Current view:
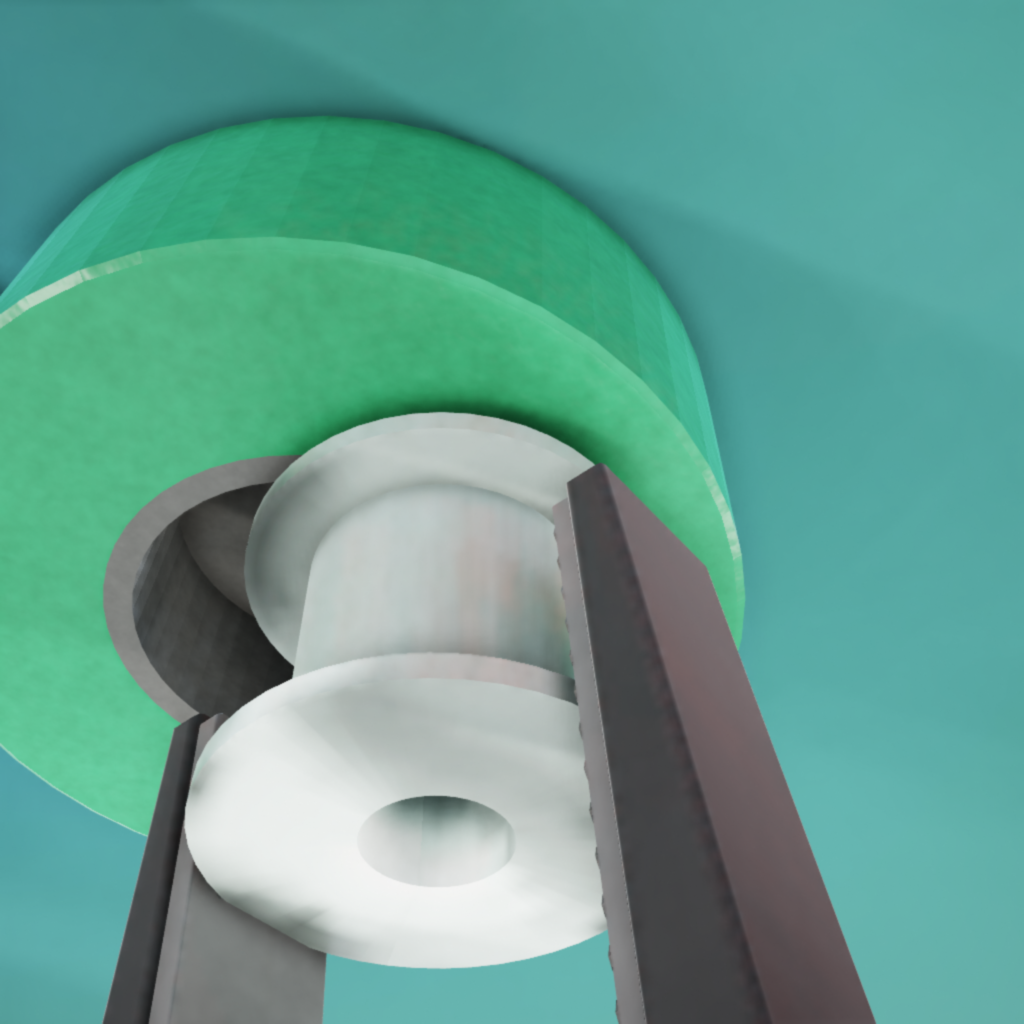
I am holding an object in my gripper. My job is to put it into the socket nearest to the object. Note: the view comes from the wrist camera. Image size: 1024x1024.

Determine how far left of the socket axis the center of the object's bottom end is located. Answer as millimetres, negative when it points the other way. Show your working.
Leading end at (446,572), socket at (322,632)
Gap along the axis ≈ 3.0 mm
Pushed straight in, it lands at (448,557)
Its miss has a component of 111.9 px right
Scale that way ≈ 7.56 px/mm
Offset = 111.9 / 7.56 = 14.8 mm
Final answer: -14.8
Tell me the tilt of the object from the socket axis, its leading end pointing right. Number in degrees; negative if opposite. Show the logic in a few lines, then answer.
Leading end at (446,572)
30 mm back along its center line: (439,765)
If it were straight, that would be at (427,756)
The difference has a component of 13.7 px right
At about 9.37 px/mm, that's 13.7 / 9.37 = 1.5 mm
Its back end leans asin(1.5 / 30) = 3° that way, so its leading end points left
Final answer: -3
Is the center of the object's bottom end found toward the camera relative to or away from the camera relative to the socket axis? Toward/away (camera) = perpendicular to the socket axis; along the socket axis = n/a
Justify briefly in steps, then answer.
Leading end at (446,572), socket at (322,632)
Gap along the axis ≈ 3.0 mm
Pushed straight in, it lands at (448,557)
Its miss has a component of 93.7 px toward the camera
Scale that way ≈ 5.6 px/mm
Offset = 93.7 / 5.6 = 16.7 mm
Final answer: Toward
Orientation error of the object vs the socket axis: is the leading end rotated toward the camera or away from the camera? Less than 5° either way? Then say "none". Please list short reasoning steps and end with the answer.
Leading end at (446,572)
30 mm back along its center line: (439,765)
If it were straight, that would be at (427,756)
The difference has a component of 7.8 px away from the camera
At about 6.23 px/mm, that's 7.8 / 6.23 = 1.3 mm
Its back end leans asin(1.3 / 30) = 2° that way, so its leading end points toward the camera
Final answer: none
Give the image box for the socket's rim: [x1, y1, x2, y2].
[132, 480, 509, 757]
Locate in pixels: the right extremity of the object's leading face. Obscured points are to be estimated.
(636,596)
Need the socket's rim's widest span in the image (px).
380 px
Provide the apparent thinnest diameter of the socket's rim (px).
271 px
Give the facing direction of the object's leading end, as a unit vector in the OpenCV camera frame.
[-0.02, -0.65, 0.76]
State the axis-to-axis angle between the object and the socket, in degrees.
4°
